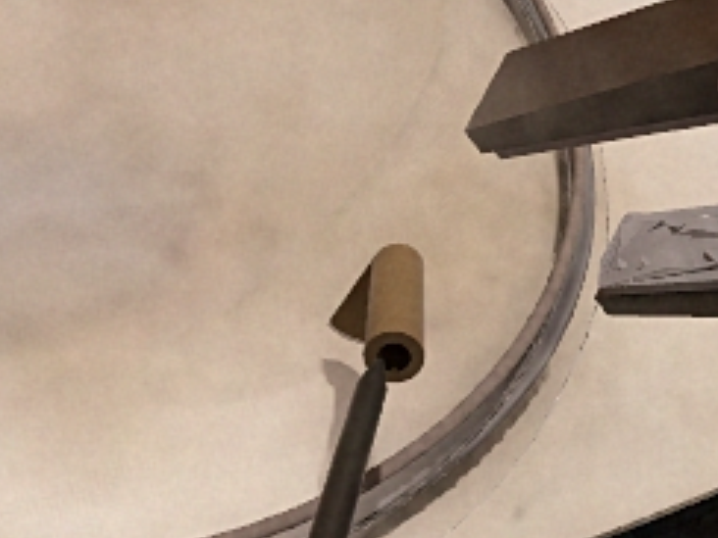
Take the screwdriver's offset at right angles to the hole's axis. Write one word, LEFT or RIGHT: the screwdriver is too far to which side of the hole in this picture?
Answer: LEFT
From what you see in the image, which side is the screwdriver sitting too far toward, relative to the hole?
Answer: The left
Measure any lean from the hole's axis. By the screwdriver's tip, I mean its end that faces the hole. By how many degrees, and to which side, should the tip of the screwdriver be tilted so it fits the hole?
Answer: 7° to the left
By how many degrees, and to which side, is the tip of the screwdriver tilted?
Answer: 7° to the right
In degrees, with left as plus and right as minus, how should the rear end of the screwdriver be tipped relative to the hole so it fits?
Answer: -7°
